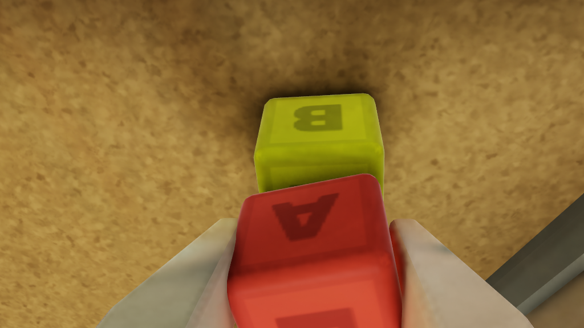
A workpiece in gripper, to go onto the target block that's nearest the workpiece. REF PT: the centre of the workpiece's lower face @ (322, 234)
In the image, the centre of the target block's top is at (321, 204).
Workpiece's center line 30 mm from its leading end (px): (321, 320)

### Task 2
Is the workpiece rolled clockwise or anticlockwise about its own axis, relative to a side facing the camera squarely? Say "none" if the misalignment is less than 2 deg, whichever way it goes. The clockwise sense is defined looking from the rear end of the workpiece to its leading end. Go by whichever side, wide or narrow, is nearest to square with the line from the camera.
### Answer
Anticlockwise
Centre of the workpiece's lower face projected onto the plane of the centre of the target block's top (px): (322, 213)
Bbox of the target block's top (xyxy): [255, 151, 381, 249]
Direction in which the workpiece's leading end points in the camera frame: [0.06, -0.47, 0.88]

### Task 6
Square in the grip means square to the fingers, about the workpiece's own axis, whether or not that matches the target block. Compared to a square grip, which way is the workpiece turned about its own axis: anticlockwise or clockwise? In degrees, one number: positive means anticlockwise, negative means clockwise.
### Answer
13

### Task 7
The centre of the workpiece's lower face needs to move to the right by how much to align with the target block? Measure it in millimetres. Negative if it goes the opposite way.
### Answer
-0.3

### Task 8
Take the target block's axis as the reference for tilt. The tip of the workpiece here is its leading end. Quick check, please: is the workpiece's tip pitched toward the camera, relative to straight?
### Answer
No
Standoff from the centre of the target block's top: 8.8 mm

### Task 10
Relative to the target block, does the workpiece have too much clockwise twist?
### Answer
No.

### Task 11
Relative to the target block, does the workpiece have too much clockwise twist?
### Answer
No.
